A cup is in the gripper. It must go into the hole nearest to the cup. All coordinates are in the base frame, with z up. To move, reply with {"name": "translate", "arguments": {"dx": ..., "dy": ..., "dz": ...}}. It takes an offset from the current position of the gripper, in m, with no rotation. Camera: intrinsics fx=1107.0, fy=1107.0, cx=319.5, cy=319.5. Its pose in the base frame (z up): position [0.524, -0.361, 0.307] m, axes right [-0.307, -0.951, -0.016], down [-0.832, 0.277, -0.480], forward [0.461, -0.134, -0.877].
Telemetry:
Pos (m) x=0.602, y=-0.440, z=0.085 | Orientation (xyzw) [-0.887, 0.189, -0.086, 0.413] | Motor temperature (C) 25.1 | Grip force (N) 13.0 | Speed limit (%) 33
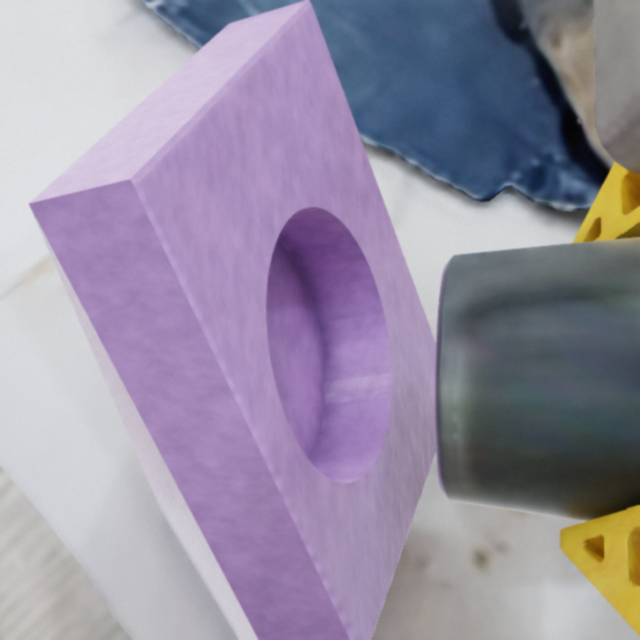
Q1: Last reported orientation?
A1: [-0.887, 0.189, -0.086, 0.413]

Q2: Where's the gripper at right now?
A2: x=0.602, y=-0.440, z=0.085

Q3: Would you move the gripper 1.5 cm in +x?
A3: {"name": "translate", "arguments": {"dx": 0.015, "dy": 0.000, "dz": 0.000}}
